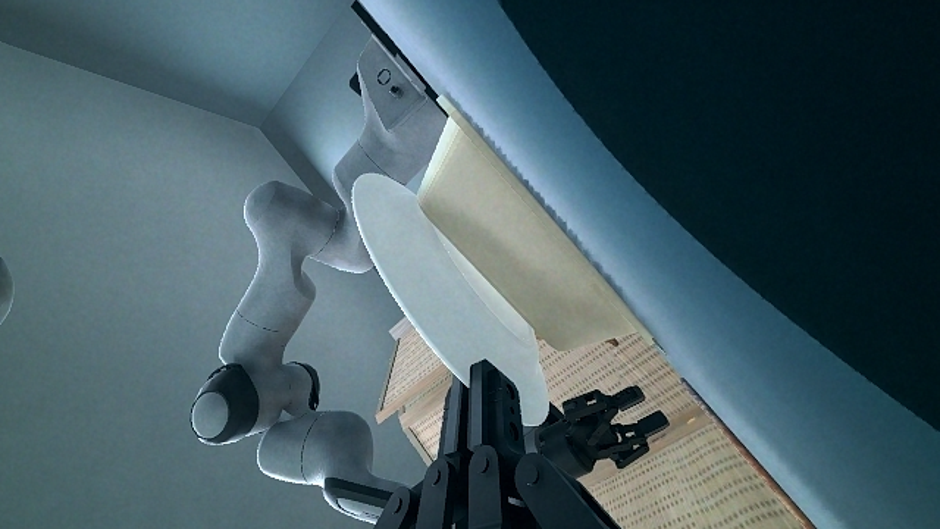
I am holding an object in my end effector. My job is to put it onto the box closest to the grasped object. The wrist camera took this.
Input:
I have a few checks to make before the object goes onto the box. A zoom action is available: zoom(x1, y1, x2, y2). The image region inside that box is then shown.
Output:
zoom(380, 140, 650, 410)
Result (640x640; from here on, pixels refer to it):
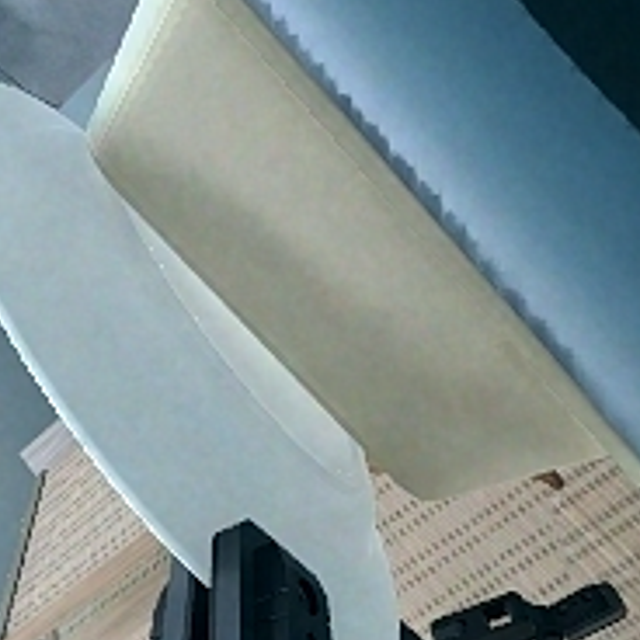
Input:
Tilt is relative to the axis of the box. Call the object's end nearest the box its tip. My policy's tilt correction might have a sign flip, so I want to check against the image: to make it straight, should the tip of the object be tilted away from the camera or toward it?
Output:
The tip should be tilted toward the camera.
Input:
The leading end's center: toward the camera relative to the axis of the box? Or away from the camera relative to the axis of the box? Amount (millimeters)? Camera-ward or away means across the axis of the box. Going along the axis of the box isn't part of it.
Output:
Can't tell exactly from this view: probably between 9.0 mm toward and 12.0 mm away. A closer look or another angle would help.
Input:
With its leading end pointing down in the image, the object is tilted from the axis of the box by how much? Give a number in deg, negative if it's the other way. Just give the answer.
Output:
3.6
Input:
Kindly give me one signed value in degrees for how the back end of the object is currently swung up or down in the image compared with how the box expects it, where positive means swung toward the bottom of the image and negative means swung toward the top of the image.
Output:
-3.6°
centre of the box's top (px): [262, 299]
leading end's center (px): [246, 309]
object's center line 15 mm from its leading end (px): [209, 336]
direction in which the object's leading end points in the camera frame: [0.78, -0.59, -0.21]
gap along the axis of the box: 6.1 mm
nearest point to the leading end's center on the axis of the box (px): [247, 311]
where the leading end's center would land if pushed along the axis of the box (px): [260, 296]
